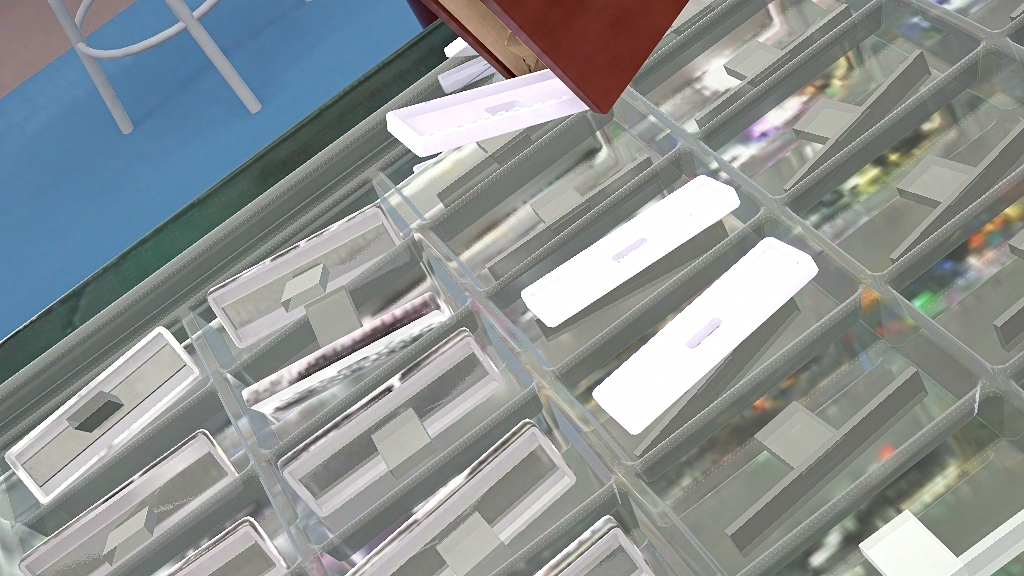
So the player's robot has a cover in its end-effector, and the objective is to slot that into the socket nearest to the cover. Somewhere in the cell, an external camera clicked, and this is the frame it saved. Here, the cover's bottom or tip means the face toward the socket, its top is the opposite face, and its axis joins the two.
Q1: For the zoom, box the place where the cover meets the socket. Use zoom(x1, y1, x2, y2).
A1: zoom(290, 0, 820, 530)
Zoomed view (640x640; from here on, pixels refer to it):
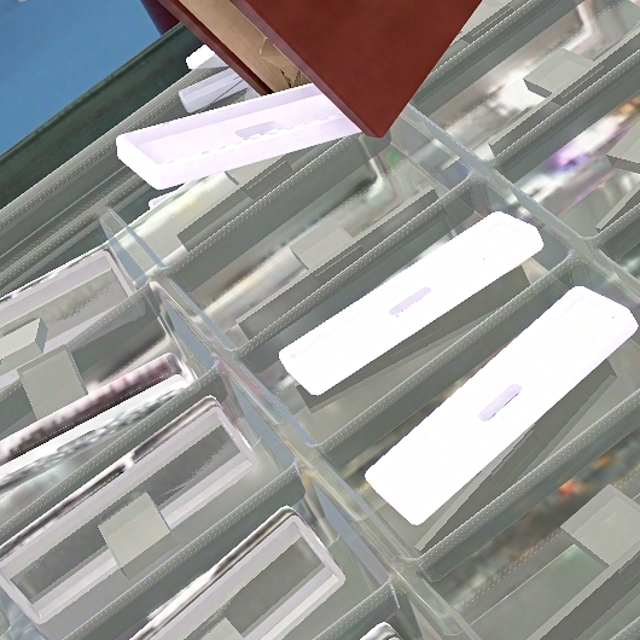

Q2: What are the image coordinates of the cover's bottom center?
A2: (258, 140)

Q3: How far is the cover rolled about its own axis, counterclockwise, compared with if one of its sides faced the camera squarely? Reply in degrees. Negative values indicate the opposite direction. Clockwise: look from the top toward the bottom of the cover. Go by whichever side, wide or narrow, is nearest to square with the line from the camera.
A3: 28

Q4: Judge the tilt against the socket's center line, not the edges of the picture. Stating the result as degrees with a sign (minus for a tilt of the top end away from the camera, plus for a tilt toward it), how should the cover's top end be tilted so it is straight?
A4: +9°

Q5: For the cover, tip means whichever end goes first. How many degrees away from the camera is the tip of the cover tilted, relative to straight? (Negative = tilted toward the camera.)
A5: -9°

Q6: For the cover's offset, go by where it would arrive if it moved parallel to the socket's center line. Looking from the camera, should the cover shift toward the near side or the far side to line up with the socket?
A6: Far side

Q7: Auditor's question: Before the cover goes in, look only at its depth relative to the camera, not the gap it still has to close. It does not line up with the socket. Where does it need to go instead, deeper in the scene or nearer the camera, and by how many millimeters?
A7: Deeper in the scene, 1.8 mm

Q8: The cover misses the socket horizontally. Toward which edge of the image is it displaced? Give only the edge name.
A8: left

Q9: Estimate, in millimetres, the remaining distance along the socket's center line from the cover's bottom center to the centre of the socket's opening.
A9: 18.9 mm

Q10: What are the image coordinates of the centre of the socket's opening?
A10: (314, 225)

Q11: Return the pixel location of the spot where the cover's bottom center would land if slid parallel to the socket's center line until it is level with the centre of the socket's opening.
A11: (312, 235)

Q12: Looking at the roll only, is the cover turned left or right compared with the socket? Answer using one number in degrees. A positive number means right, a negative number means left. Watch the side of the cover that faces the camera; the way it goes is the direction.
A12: 4

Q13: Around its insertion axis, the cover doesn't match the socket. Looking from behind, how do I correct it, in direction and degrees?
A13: Clockwise by 4°

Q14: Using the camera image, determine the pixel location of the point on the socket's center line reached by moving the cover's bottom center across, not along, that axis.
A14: (261, 129)

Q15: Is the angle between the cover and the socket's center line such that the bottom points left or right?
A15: left

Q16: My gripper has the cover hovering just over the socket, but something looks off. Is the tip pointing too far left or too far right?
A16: Too far left.
